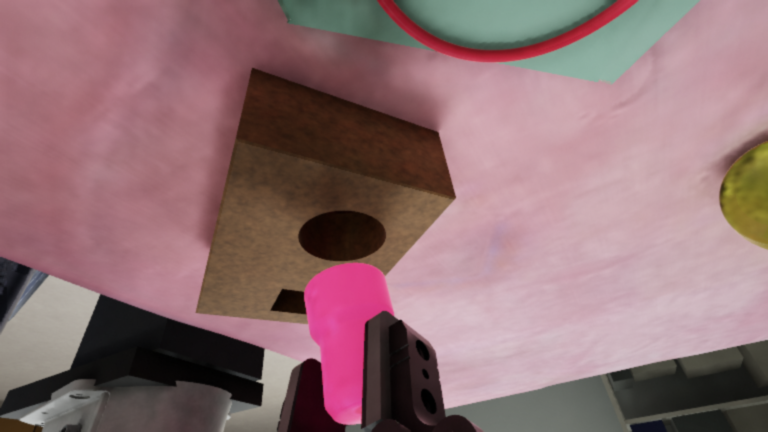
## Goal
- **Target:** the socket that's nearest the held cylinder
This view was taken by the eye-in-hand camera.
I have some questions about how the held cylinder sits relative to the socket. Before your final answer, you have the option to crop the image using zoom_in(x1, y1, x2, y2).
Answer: zoom_in(180, 90, 480, 390)
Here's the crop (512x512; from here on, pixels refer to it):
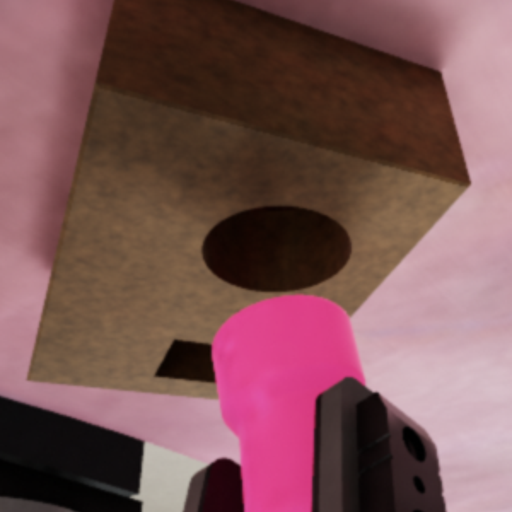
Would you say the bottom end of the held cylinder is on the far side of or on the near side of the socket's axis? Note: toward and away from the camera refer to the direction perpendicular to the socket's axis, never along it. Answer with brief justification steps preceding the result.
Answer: Leading end at (281, 333), socket at (277, 252)
Gap along the axis ≈ 24.4 mm
Pushed straight in, it lands at (279, 249)
Its miss has a component of 3.5 px to the near side
Scale that way ≈ 2.22 px/mm
Offset = 3.5 / 2.22 = 1.6 mm
=> Near side
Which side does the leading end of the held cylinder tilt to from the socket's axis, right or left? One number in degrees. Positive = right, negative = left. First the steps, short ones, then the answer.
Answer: Leading end at (281, 333)
30 mm back along its center line: (306, 454)
If it were straight, that would be at (284, 462)
The difference has a component of 21.4 px right
At about 4.84 px/mm, that's 21.4 / 4.84 = 4.4 mm
Its tail end leans asin(4.4 / 30) = 8° that way, so its leading end points left
=> -8
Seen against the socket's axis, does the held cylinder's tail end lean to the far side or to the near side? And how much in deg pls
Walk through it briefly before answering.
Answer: If it were straight, the held cylinder would be seen about 62° from end-on
It's seen about 58° from end-on
Its tail end leans 62 - 58 = 4° to the near side, so its leading end points to the far side
=> 4° to the near side
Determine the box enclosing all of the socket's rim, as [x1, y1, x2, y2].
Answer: [201, 206, 351, 292]
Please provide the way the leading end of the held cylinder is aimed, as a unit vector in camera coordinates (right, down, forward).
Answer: [-0.24, -0.72, 0.65]
